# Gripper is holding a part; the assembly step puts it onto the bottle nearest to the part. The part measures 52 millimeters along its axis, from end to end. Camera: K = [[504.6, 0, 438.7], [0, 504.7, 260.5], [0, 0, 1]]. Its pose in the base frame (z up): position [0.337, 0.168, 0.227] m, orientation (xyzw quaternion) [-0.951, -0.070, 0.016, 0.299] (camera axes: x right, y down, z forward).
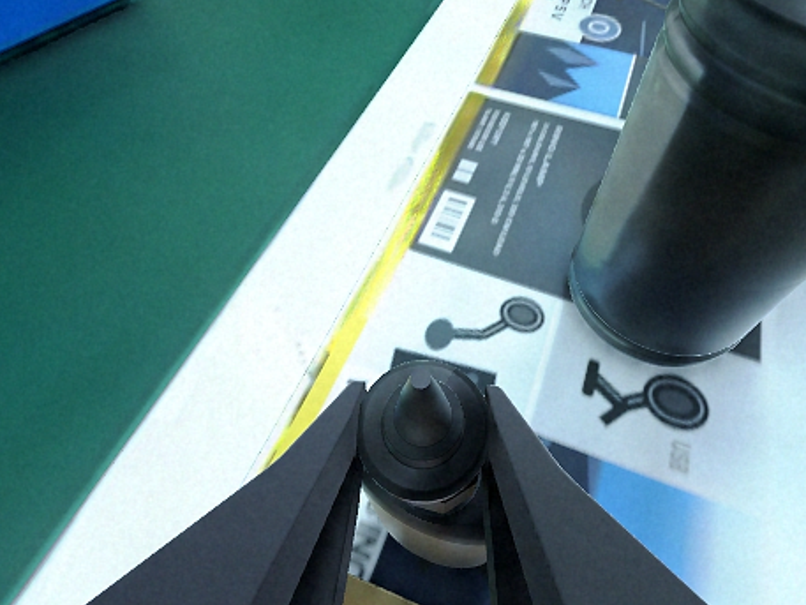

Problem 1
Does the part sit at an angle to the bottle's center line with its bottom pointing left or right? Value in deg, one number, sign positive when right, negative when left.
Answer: -0.4

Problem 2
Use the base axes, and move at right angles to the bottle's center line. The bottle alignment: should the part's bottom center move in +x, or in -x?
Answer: +x

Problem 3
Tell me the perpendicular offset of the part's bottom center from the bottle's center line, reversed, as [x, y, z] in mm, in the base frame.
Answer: [3.2, -1.5, 0.0]

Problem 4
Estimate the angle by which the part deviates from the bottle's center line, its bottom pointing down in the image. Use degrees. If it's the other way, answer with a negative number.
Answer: -8.1

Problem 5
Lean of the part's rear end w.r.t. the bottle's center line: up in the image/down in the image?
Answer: Down

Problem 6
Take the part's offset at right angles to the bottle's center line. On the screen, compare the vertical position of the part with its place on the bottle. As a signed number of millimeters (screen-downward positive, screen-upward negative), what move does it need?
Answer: +1.9 mm

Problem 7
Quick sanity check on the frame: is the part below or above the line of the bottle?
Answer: Above

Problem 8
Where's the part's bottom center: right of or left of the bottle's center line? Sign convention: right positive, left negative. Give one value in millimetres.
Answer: -2.9

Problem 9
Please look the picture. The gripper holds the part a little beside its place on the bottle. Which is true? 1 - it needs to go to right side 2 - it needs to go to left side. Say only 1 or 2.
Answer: 1

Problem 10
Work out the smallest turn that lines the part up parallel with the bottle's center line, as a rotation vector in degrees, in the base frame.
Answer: [-8, -2, 0]

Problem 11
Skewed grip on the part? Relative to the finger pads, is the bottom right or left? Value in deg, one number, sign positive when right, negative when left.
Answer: 0.1

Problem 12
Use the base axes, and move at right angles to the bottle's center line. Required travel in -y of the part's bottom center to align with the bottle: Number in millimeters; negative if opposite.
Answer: 1.5
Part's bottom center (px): (424, 437)
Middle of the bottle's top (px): (437, 452)
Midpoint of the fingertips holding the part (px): (425, 405)
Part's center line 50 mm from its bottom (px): (420, 382)
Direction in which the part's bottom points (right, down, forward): [-0.02, 0.45, 0.89]
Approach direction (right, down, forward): [-0.01, 0.57, 0.82]
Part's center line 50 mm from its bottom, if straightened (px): (419, 331)
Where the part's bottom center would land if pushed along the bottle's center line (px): (424, 443)
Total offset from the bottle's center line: 3.5 mm
